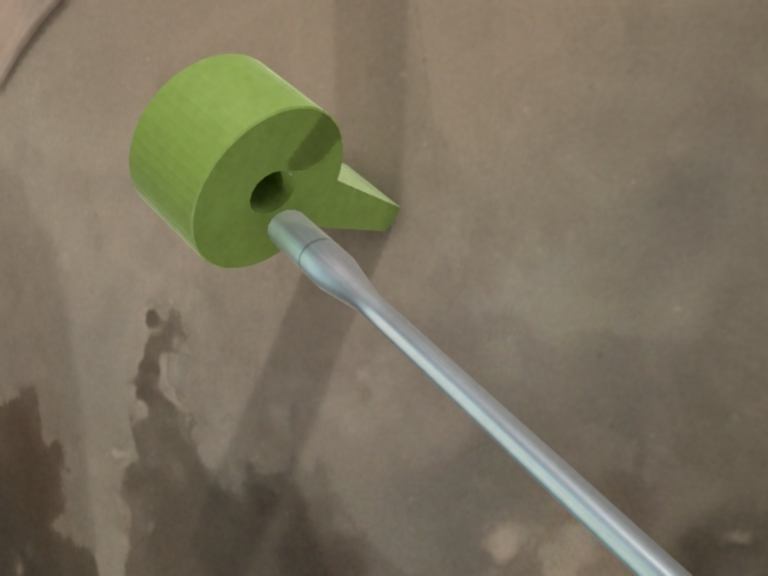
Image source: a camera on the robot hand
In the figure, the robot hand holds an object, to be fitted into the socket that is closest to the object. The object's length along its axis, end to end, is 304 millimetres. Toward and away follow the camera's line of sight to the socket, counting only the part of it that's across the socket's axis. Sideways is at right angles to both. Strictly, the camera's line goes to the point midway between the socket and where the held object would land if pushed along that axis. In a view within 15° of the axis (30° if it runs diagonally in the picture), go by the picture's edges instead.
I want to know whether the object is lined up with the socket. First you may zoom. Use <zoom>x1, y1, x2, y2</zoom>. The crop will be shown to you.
<zoom>170, 170, 390, 390</zoom>
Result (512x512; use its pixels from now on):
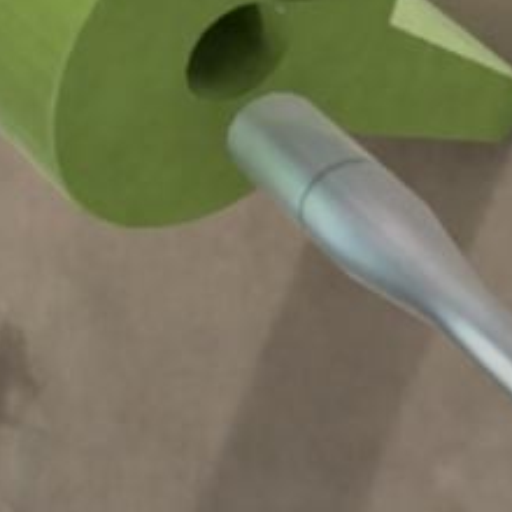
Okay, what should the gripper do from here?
Tilt the object's tail end 16° away from the camera, pivoting on its leading end. Move the object 5.5 mm up in the image. Then slide it straight in.
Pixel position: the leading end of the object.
x=273, y=134
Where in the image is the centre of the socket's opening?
x=239, y=52
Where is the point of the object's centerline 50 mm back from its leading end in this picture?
x=477, y=317
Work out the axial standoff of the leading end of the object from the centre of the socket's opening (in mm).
13.6 mm
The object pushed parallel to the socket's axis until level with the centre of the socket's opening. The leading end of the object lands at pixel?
x=213, y=81
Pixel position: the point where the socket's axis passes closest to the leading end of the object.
x=300, y=105
